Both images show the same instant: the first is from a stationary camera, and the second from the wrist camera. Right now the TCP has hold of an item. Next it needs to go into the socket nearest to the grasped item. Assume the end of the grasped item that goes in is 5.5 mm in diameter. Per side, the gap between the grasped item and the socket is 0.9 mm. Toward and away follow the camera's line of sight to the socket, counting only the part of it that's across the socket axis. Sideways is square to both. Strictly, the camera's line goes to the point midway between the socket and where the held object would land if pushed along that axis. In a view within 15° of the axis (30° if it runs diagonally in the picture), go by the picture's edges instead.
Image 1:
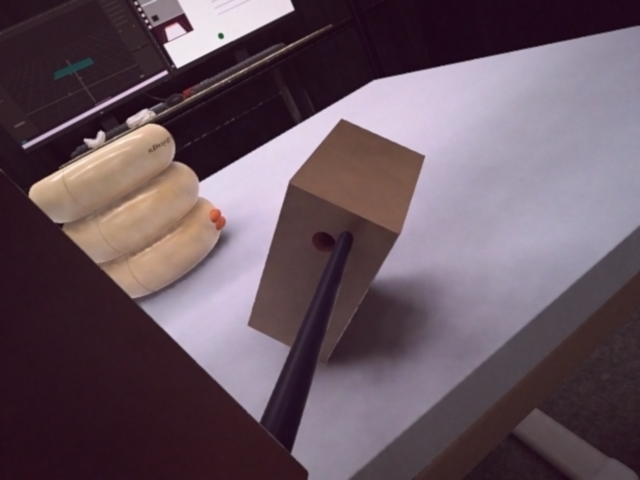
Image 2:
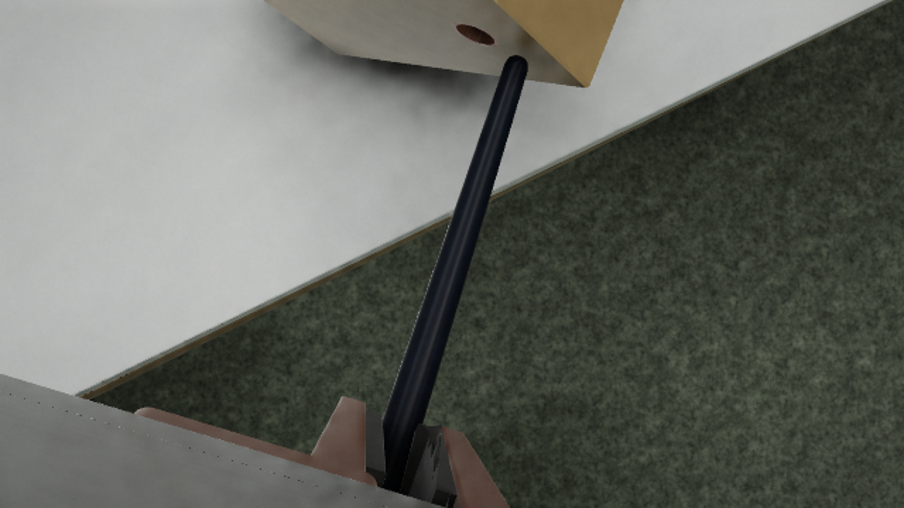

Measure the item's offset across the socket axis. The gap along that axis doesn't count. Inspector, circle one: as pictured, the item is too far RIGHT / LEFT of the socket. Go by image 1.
Right
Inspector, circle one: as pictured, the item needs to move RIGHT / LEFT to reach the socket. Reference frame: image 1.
Left
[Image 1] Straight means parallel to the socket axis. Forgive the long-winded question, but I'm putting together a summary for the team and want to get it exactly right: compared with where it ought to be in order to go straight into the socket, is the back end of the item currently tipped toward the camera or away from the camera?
Toward
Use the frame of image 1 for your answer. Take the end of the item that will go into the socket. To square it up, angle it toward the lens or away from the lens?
Toward the lens
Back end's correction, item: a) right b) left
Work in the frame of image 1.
b
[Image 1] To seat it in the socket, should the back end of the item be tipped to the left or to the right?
left
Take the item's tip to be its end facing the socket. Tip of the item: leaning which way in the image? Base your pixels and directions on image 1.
Left
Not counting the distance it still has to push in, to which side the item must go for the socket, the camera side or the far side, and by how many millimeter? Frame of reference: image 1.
To the far side, 7.2 mm.
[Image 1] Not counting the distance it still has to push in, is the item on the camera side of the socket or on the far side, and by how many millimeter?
On the camera side, 7.2 mm.
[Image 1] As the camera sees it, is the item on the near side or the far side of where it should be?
the near side
